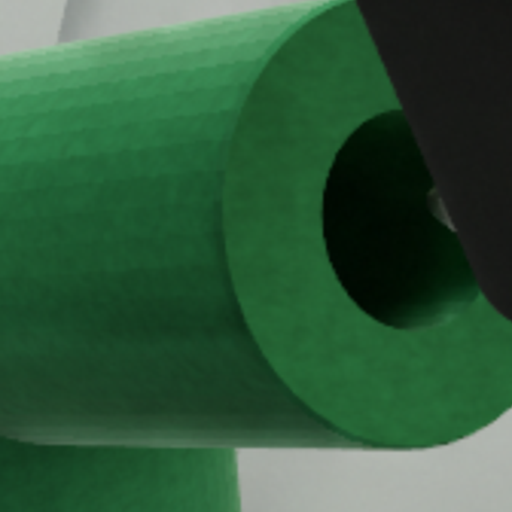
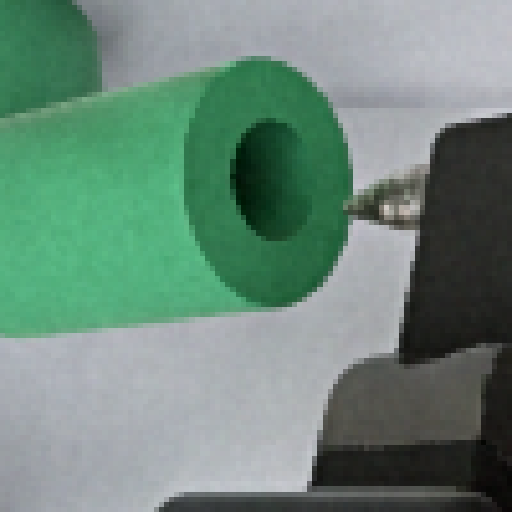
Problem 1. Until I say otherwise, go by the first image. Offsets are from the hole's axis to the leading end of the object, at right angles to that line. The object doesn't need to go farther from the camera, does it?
Yes, it does.

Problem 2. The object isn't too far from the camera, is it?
No, it isn't.

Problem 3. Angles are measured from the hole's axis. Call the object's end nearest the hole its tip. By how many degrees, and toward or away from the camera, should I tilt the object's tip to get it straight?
4 degrees, toward the camera.

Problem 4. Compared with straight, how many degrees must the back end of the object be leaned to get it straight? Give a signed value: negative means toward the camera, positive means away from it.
+4°

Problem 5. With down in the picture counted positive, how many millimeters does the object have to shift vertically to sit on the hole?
1.1 mm

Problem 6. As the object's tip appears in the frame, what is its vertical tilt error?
Tip tilted up

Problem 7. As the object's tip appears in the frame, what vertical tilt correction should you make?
Tip tilted down
